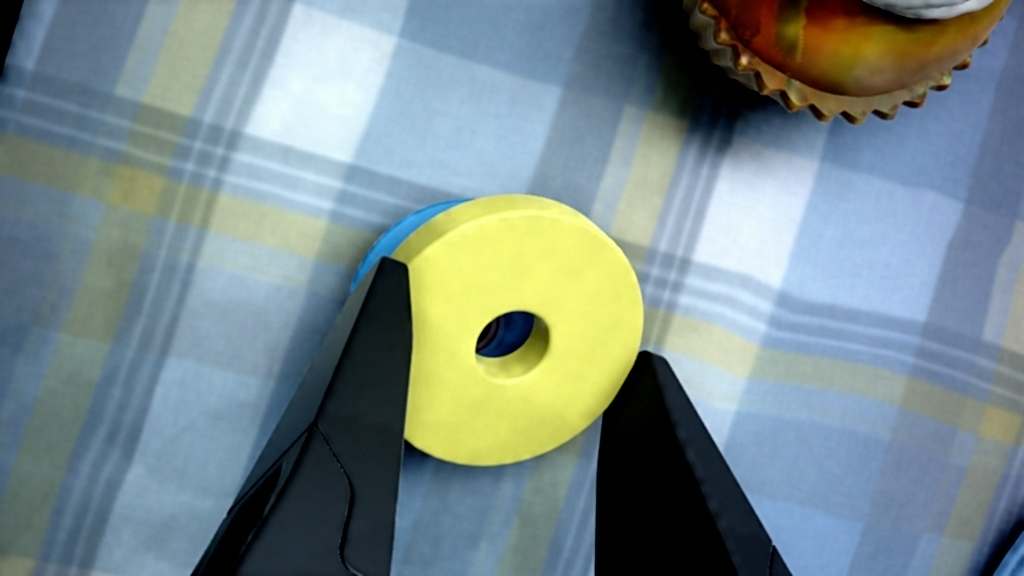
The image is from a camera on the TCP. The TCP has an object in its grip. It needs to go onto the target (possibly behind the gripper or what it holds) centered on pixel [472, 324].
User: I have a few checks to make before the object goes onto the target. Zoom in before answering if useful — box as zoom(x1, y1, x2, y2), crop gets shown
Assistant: zoom(260, 70, 680, 490)
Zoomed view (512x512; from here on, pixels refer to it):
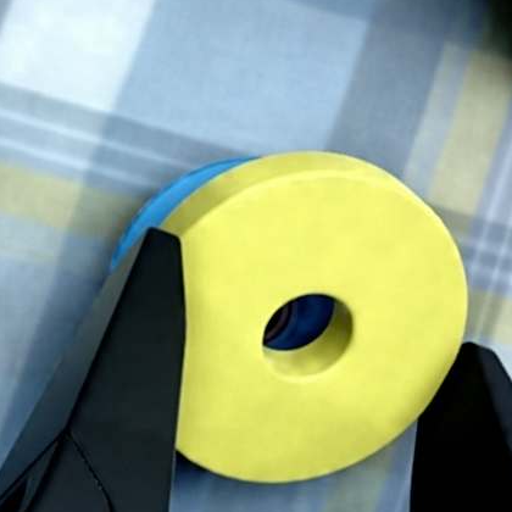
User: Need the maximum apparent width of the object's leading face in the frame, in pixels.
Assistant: 336 px
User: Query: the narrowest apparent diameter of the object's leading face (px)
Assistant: 283 px
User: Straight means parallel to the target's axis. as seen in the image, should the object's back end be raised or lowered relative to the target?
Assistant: it should be raised.
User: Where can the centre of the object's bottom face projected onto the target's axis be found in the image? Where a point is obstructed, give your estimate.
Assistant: (273, 318)
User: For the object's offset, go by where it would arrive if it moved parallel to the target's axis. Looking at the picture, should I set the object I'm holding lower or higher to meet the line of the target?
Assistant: lower
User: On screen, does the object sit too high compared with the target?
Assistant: Yes
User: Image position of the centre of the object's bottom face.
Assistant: (290, 309)
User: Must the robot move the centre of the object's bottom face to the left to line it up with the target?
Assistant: yes
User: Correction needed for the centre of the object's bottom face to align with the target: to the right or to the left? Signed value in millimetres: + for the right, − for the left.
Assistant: -2.2
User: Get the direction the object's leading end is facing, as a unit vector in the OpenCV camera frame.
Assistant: [-0.31, -0.41, 0.86]
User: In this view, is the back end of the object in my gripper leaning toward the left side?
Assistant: No
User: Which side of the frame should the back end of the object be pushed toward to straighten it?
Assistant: Left
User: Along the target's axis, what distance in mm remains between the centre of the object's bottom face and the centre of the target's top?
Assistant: Can't tell exactly when looking along the axis: probably 4 to 20 mm. A look from the side would settle it.
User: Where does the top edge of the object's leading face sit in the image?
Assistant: (312, 149)
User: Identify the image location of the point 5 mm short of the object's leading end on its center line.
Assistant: (301, 327)
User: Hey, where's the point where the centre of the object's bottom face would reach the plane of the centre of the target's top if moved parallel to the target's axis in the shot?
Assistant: (274, 302)
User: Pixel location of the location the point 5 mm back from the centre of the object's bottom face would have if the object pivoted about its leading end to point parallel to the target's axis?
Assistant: (296, 312)
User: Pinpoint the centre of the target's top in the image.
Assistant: (258, 309)
